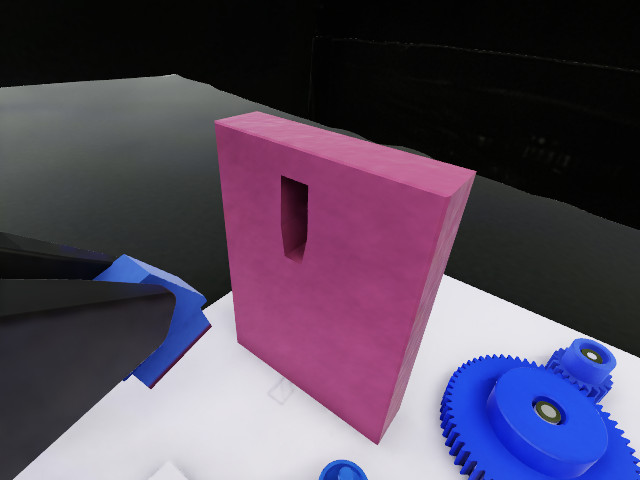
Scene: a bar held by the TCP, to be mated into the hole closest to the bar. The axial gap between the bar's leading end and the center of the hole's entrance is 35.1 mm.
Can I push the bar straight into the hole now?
No. Swing the bar's rear end 12.3° up in the image and 10.6° towards the camera, pivoting on its leading end. Then guide it straight in.
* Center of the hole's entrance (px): (293, 223)
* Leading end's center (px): (190, 283)
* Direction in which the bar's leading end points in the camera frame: [0.58, -0.63, 0.51]
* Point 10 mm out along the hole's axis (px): (269, 237)
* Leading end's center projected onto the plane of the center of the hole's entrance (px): (293, 223)
